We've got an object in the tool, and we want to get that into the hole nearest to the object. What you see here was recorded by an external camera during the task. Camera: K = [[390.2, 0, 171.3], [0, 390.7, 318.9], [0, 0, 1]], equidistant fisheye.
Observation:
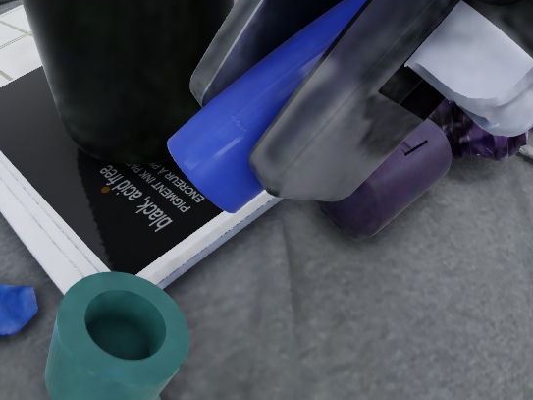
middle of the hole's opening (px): (126, 323)
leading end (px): (201, 176)
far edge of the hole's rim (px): (140, 295)
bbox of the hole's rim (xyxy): [84, 290, 166, 360]
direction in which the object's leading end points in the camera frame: [-0.70, 0.51, 0.50]
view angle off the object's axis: 77°
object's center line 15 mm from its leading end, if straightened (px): (241, 102)
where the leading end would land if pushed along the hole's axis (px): (140, 298)

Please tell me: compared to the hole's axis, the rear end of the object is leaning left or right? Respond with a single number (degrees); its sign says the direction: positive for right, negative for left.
21

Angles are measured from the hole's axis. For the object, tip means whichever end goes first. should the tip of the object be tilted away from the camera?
yes

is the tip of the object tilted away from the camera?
no

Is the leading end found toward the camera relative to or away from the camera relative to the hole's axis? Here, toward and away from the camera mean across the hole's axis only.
away
